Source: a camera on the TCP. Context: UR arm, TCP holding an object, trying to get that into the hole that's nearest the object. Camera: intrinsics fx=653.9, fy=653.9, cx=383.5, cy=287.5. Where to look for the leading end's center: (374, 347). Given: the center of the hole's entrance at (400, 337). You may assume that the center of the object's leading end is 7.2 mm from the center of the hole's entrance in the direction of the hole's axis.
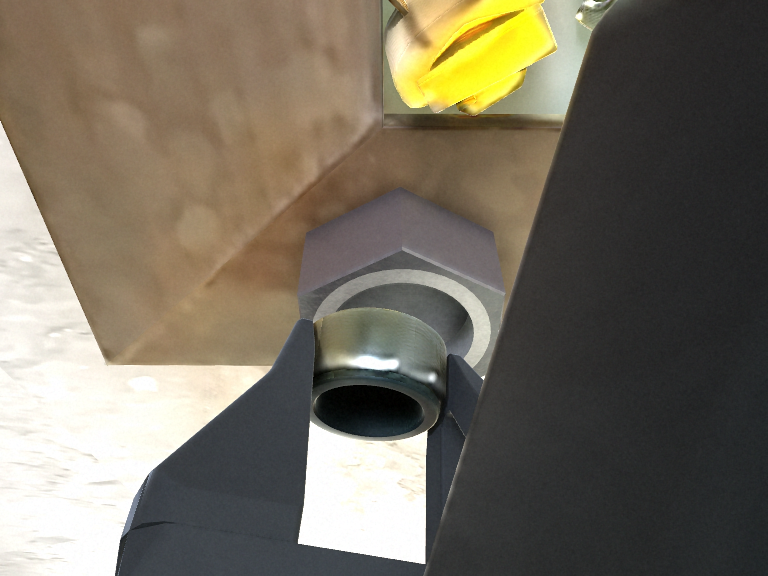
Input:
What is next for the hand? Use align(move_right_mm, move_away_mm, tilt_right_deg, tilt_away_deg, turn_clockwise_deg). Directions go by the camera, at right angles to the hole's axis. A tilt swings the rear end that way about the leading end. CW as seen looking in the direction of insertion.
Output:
align(6.6, 4.1, 4, -10, 0)
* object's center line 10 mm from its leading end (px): (371, 382)
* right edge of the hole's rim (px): (473, 336)
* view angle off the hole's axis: 46°
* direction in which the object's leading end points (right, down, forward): [0.07, -0.79, 0.61]
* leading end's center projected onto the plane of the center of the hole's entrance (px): (375, 326)
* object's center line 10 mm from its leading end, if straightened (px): (374, 378)
